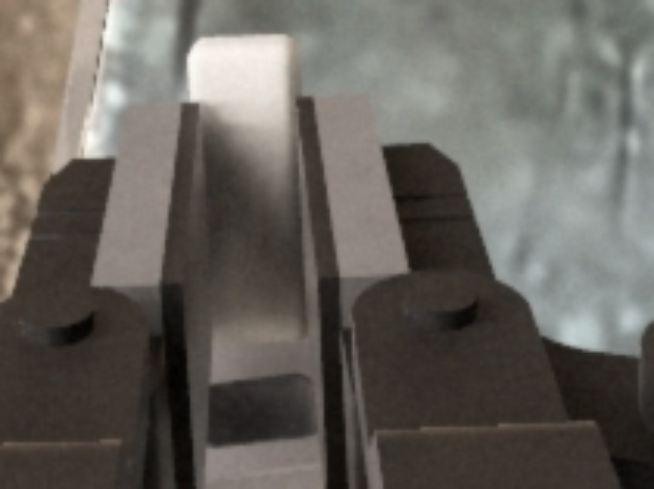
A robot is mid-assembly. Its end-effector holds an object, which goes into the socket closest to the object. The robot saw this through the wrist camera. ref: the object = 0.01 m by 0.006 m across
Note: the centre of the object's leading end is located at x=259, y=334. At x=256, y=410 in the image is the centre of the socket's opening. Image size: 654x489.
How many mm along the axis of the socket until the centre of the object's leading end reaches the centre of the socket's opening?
7.6 mm
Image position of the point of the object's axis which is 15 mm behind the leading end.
x=250, y=178
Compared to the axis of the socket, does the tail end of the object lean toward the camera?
No
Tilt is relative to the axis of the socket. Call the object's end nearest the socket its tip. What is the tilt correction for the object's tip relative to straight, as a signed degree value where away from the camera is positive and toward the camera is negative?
+27°
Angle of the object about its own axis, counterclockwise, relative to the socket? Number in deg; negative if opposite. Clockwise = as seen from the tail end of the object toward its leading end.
-12
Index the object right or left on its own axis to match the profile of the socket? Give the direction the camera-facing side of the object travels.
Right
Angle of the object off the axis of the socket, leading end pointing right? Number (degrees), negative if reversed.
0
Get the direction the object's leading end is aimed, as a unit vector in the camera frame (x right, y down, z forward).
[0.06, 0.99, 0.10]
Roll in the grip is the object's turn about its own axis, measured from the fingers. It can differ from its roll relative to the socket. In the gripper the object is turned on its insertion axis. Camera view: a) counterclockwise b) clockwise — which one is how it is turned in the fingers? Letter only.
b
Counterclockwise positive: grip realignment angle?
+6°
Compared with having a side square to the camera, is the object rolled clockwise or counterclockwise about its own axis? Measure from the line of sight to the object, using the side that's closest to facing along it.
Clockwise
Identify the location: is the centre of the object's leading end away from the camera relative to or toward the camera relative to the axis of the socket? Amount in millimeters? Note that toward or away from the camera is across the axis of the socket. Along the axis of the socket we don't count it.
Away, 2.4 mm
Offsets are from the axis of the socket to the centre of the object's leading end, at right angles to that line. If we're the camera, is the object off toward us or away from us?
away from us
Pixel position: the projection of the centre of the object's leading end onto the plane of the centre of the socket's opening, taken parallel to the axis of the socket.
x=262, y=389
